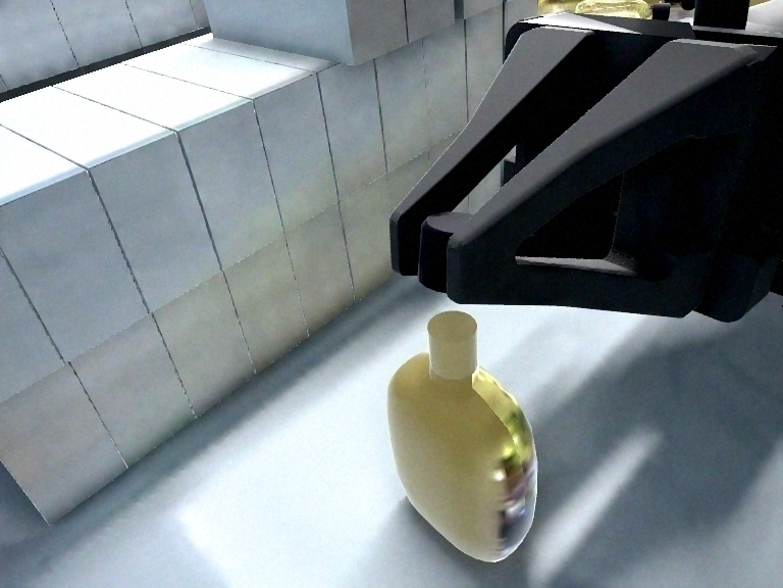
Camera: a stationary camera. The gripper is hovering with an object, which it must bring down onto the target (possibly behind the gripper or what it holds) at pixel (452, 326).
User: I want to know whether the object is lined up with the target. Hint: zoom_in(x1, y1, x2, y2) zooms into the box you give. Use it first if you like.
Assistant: zoom_in(370, 190, 580, 400)
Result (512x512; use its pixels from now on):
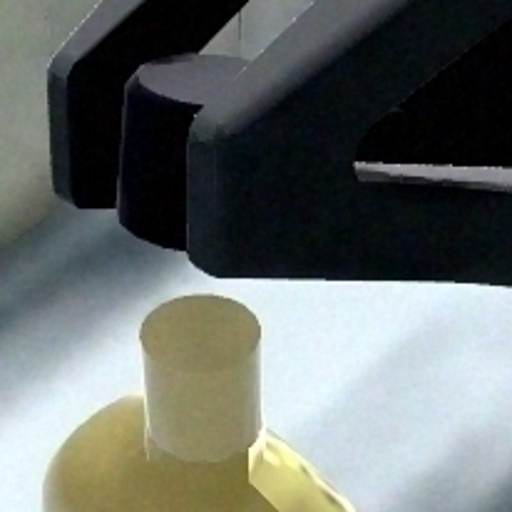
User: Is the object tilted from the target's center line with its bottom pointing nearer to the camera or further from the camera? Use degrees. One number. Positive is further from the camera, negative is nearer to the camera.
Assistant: -11
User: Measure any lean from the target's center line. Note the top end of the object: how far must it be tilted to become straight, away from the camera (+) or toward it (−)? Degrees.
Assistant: -11°
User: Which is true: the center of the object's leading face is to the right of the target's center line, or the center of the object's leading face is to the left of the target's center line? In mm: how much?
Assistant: Right, 0.3 mm
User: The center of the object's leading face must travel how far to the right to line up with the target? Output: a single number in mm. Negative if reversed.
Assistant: -0.3
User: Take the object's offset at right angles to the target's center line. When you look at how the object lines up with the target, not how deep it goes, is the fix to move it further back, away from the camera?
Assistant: No
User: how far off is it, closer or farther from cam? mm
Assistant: farther, 3.2 mm
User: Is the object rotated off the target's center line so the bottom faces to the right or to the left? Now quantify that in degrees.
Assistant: Left, 8°
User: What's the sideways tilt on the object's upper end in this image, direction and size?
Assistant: Right, 8°
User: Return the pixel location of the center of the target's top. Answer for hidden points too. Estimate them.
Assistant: x=199, y=332
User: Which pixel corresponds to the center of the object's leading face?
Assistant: x=197, y=221
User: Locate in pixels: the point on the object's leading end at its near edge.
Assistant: x=201, y=259
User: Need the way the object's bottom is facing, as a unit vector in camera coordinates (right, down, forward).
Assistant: [-0.04, 0.89, 0.45]
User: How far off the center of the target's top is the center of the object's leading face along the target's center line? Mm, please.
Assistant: 10.7 mm
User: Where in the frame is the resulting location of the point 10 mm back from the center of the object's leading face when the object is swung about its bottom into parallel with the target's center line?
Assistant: x=192, y=130
